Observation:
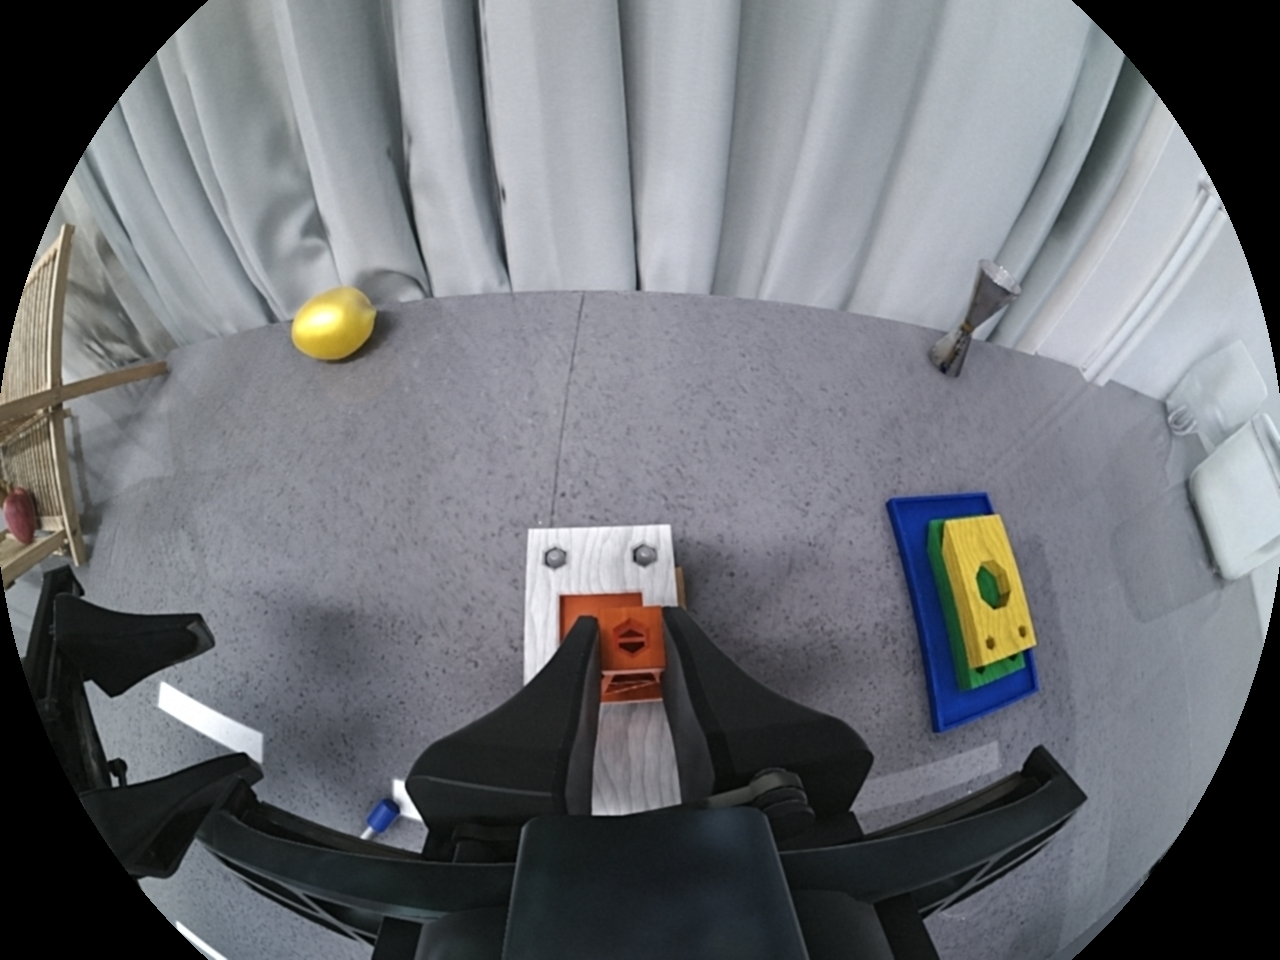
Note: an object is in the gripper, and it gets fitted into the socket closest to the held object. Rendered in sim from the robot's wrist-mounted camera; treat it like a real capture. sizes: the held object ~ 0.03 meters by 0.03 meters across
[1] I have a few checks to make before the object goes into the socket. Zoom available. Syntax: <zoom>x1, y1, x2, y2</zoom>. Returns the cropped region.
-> <zoom>570, 560, 800, 790</zoom>
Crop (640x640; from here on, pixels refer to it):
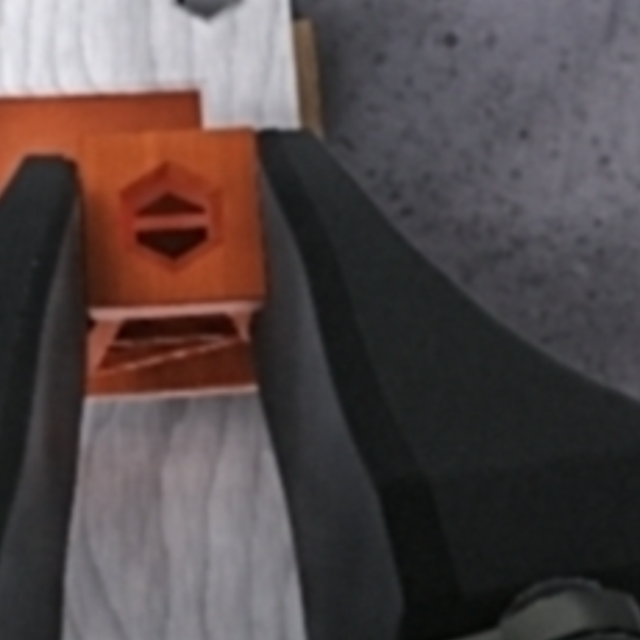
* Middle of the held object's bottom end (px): (169, 278)
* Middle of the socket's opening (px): (88, 205)
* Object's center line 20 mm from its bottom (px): (170, 252)
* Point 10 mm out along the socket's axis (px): (83, 191)
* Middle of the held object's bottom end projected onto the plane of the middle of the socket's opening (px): (169, 280)

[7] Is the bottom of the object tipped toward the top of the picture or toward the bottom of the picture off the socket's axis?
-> Down

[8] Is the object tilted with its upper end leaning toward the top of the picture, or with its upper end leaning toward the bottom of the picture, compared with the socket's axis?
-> Up

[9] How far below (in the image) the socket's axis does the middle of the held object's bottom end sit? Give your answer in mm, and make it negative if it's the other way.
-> +9.7

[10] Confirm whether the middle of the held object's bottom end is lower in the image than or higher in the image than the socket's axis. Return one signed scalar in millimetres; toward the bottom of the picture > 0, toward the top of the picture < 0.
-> +9.7

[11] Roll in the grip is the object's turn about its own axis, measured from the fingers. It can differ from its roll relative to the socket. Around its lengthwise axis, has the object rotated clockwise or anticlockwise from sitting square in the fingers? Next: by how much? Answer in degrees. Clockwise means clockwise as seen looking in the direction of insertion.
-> 1° anticlockwise
